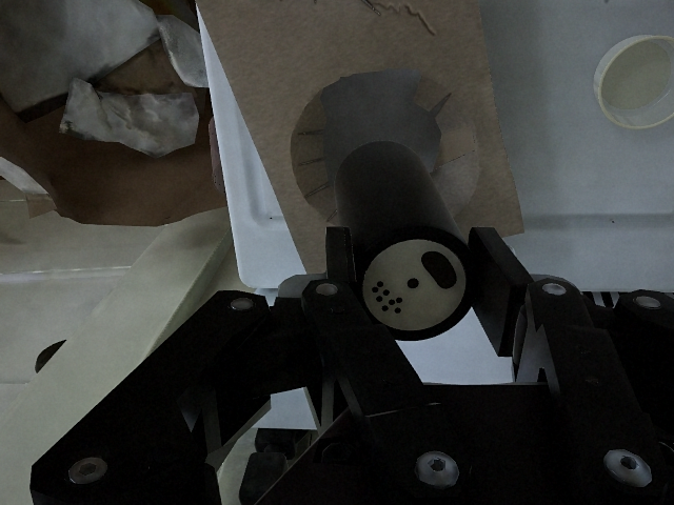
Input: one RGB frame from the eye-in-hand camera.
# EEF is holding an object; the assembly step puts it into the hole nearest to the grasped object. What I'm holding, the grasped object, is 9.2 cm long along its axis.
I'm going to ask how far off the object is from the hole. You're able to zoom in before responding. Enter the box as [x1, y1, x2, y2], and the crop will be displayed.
[230, 30, 630, 430]
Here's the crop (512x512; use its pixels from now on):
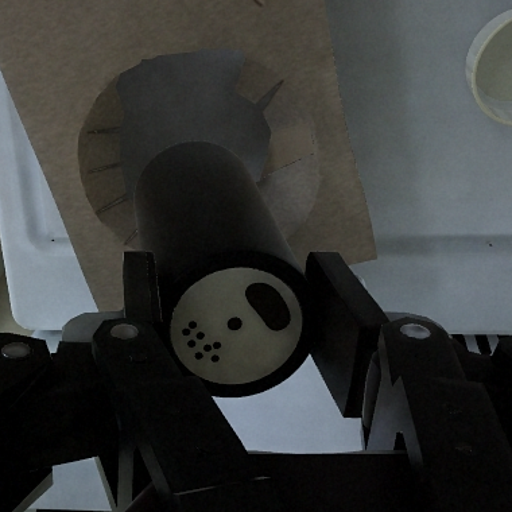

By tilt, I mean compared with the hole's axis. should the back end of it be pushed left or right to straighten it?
left

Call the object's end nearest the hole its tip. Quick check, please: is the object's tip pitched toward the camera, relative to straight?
No

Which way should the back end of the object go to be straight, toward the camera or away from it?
Away from the camera, by 5°.

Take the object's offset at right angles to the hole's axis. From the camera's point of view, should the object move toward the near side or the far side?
Toward the near side.

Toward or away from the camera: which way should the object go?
Toward the camera
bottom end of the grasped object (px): (193, 199)
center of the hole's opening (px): (197, 165)
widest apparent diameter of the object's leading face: 122 px
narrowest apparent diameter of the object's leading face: 114 px
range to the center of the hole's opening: 25.6 cm
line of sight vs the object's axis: 19°
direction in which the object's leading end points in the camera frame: [-0.03, -0.42, 0.91]
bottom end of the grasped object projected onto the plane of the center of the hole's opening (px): (195, 184)
